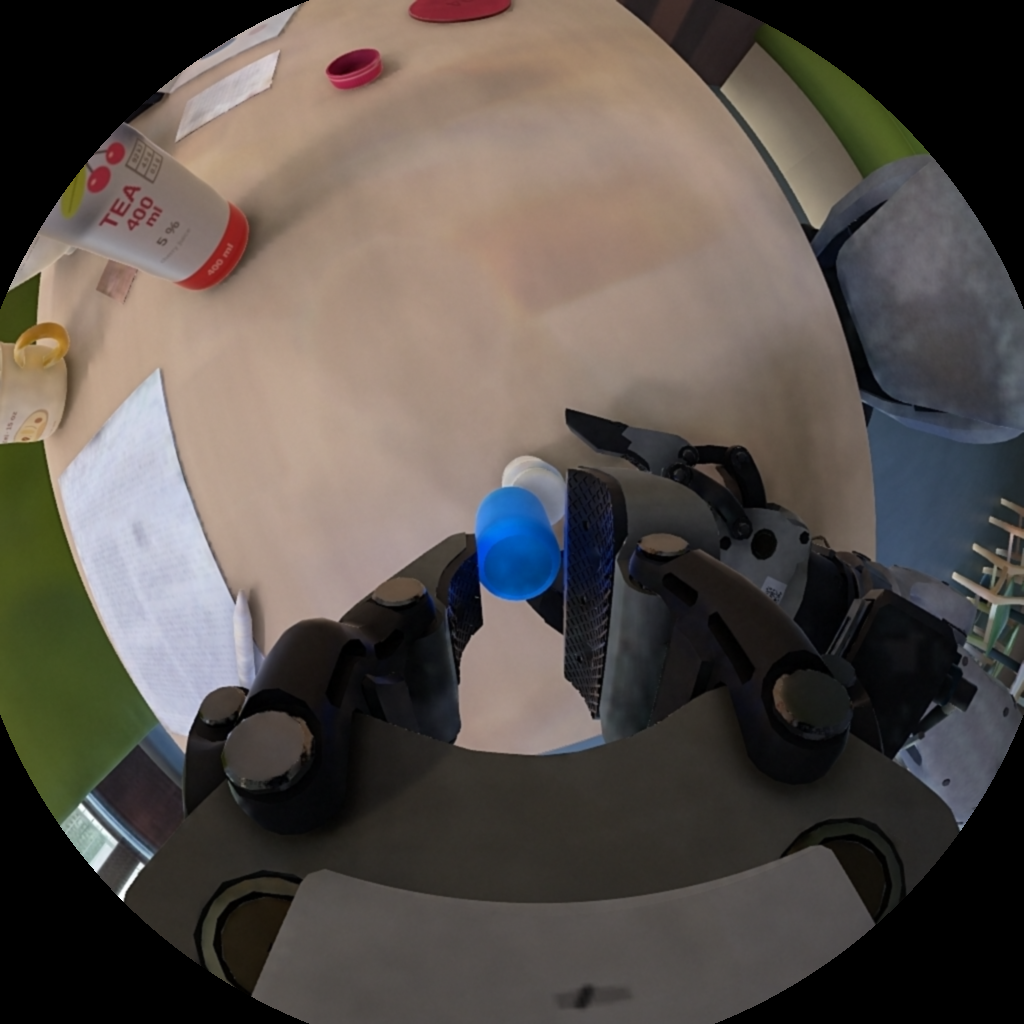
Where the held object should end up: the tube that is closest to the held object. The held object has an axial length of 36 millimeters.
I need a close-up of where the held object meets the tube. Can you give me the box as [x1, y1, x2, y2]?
[420, 440, 600, 620]
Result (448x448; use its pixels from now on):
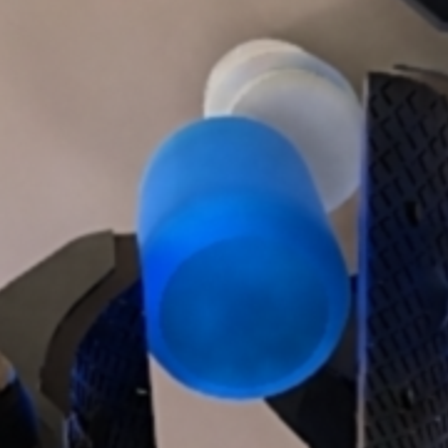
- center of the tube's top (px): (297, 149)

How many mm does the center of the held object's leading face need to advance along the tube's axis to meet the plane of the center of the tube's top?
Hard to tell from nearly end-on: about 0 to 12 mm. A side view would settle it.
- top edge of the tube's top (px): (298, 74)

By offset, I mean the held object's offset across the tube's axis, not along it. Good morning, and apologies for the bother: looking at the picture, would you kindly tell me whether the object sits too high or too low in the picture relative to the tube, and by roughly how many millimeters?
Too low, by 6.3 mm

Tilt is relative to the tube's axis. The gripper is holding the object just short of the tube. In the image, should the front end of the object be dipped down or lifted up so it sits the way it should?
down

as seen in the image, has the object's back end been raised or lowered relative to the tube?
it's been lowered.
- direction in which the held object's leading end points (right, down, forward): [-0.05, -0.32, 0.95]
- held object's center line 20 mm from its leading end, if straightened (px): (232, 235)
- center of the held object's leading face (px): (226, 199)
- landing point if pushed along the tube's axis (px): (225, 191)
